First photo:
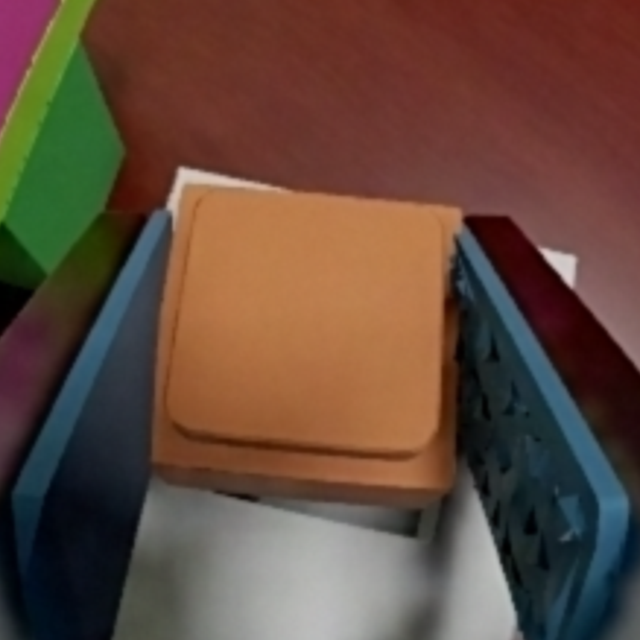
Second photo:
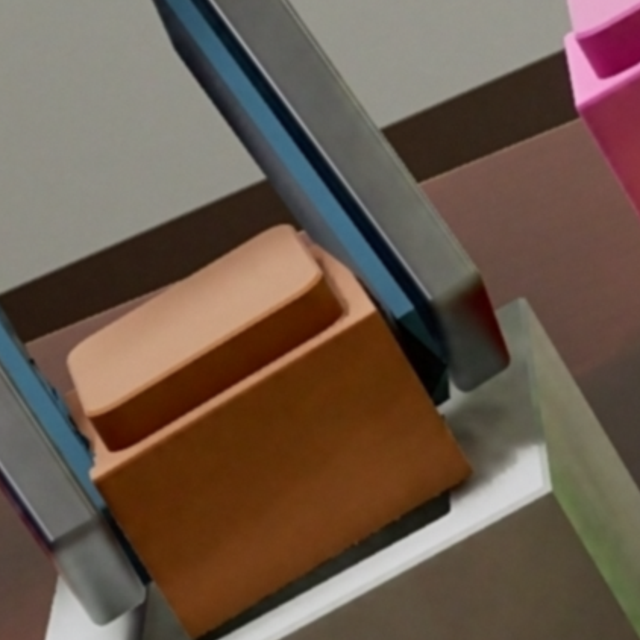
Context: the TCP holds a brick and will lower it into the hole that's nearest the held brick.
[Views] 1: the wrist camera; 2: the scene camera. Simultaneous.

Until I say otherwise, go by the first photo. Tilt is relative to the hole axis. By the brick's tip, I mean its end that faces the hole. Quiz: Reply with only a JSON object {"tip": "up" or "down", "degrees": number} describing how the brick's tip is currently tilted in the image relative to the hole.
{"tip": "down", "degrees": 3.7}

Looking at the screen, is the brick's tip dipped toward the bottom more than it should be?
Yes

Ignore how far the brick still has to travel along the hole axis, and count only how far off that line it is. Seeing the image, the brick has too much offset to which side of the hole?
The left

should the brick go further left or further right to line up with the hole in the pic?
further right

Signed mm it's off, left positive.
3.0 mm

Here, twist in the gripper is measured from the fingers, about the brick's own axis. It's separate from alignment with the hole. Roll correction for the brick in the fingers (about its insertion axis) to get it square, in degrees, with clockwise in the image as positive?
-5.3°

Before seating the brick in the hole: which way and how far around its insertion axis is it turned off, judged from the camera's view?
counterclockwise 7.9°

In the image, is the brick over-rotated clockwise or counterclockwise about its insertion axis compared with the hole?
counterclockwise

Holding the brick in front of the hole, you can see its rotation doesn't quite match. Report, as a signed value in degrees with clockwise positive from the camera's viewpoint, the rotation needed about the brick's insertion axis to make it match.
+7.9 degrees
